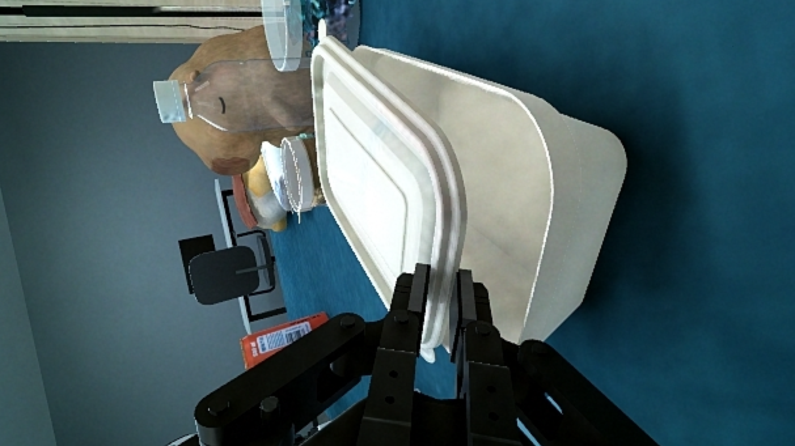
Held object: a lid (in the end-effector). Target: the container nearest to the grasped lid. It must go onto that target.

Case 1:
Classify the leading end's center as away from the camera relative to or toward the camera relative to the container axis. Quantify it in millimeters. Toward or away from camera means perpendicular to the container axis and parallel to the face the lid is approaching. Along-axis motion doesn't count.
Away, 34.7 mm
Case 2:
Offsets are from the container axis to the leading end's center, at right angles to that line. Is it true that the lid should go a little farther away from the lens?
No
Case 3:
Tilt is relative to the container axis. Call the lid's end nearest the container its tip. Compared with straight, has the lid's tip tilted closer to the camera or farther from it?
Closer to the camera.
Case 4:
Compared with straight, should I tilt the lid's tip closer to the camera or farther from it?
Farther from the camera.
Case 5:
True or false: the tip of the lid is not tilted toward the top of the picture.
False
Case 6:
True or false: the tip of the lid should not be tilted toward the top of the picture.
True
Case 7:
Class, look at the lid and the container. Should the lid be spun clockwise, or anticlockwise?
anticlockwise
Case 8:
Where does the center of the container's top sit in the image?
(410, 195)
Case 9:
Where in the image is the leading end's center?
(372, 180)
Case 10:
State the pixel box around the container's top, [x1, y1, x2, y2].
[346, 45, 553, 384]
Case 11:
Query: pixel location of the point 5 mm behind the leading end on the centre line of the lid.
(364, 181)
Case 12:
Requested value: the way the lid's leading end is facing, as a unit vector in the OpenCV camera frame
[0.91, -0.24, 0.34]
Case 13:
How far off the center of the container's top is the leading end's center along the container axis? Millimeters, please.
5.8 mm
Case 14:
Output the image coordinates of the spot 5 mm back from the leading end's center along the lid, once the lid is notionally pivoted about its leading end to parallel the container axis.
(364, 181)
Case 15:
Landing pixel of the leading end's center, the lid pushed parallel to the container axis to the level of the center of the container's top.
(381, 178)
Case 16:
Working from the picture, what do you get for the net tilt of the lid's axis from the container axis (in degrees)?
3°
